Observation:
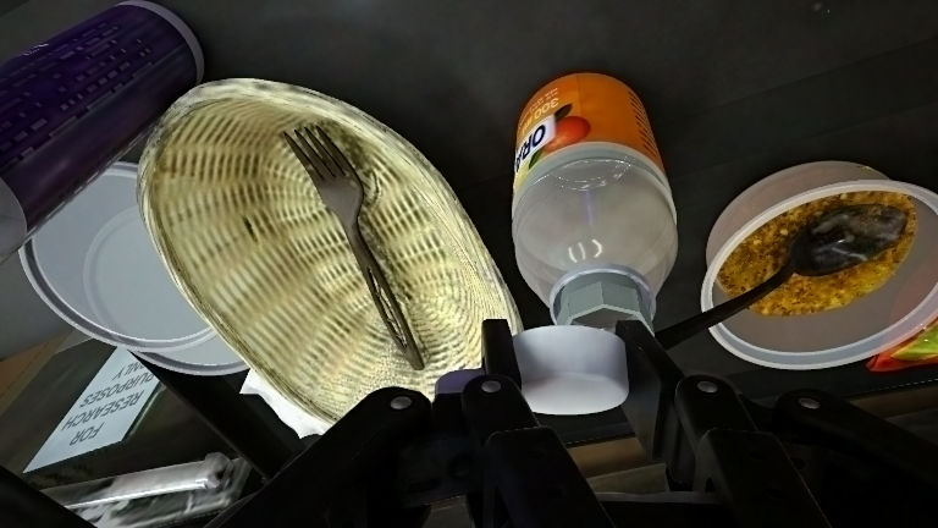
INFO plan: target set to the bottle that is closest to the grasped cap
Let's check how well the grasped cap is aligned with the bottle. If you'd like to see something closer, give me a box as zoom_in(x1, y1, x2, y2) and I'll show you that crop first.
zoom_in(340, 190, 640, 490)
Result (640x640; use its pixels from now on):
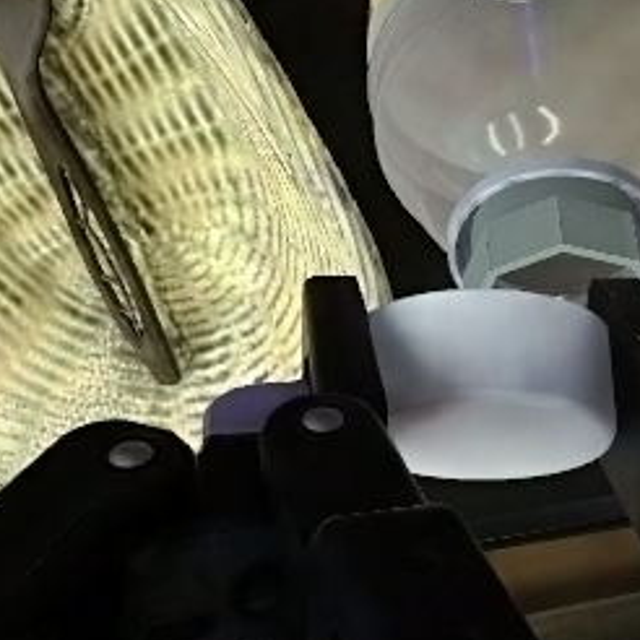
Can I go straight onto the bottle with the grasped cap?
Not yet. Swing the grasped cap's rear end 2.6° right and 21.4° towards the camera, pivoting on its leading end. Shift the grasped cap 12.4 mm right and 10.6 mm away from the camera. Then slide it straight on.
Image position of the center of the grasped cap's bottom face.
[477, 340]
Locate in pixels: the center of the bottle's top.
[567, 319]
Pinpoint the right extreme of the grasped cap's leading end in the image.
[611, 336]
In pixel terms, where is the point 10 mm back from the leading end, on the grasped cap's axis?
[479, 414]
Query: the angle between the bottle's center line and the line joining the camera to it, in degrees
46.1°
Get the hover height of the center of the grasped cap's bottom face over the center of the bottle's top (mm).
12.9 mm
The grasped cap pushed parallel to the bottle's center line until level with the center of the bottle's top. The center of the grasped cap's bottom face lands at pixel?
[472, 272]
